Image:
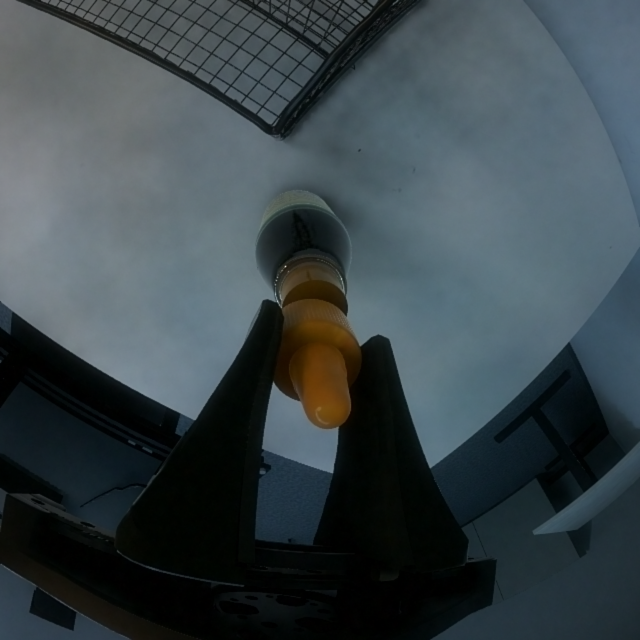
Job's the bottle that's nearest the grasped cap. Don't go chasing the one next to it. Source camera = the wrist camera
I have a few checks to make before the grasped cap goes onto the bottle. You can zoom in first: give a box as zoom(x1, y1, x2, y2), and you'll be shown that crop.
zoom(170, 240, 430, 500)
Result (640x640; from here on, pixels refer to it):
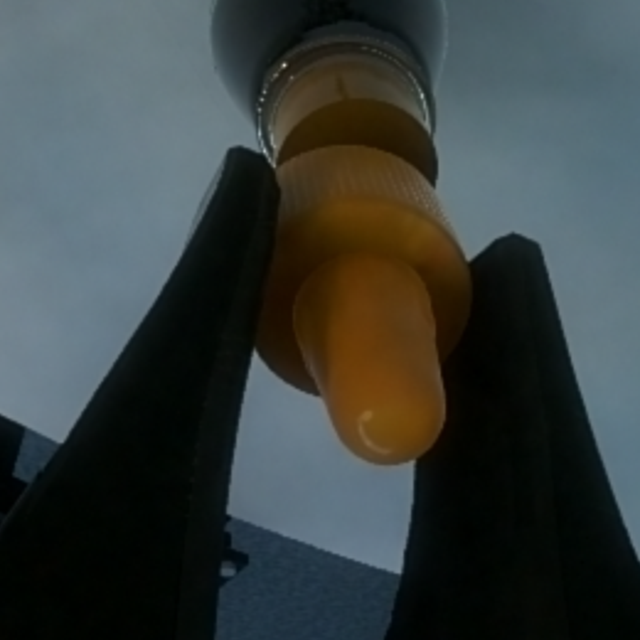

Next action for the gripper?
Swing the grasped cap's tail end 3° left and 8° away from the camera, pivoting on its leading end. Move the grasped cap 3.9 mm right and 6.8 mm toward the camera. Then push it straight on.
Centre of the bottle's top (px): (357, 174)
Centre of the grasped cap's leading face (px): (342, 244)
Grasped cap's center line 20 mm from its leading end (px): (360, 311)
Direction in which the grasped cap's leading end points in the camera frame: [-0.14, -0.36, 0.92]
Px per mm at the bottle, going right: 6.5
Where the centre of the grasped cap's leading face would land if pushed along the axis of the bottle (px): (338, 216)
